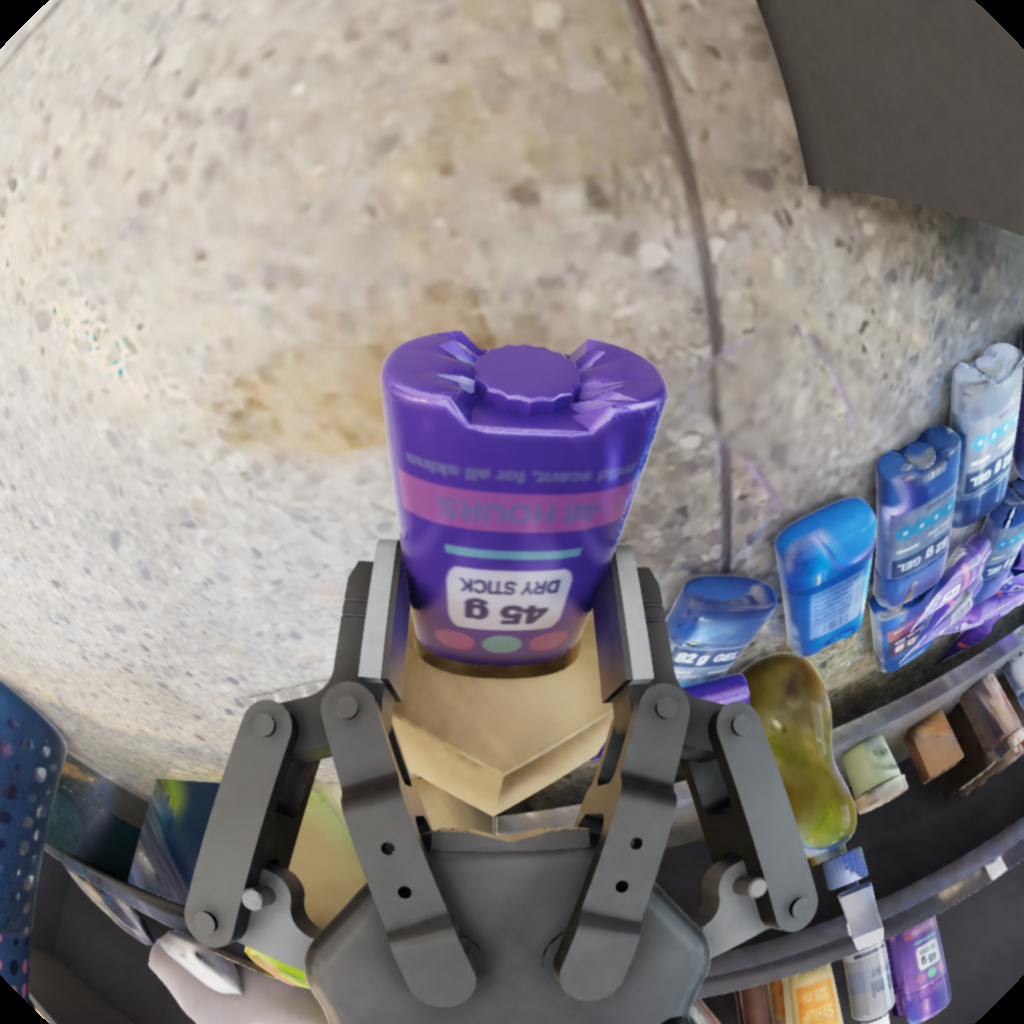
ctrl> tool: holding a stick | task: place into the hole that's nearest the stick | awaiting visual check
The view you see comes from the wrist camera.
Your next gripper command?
Tilt the stick's back end 9° further from the camera, pivoting on its leading end. Shift the stick 2 mm nearer to the camera. Then slide it straight in.
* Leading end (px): [498, 625]
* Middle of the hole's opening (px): [497, 639]
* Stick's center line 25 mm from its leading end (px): [503, 582]
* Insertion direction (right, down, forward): [-0.09, 0.78, 0.62]
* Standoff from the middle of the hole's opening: 5 mm
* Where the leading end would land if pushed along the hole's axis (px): [497, 633]
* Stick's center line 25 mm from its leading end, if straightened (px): [505, 570]
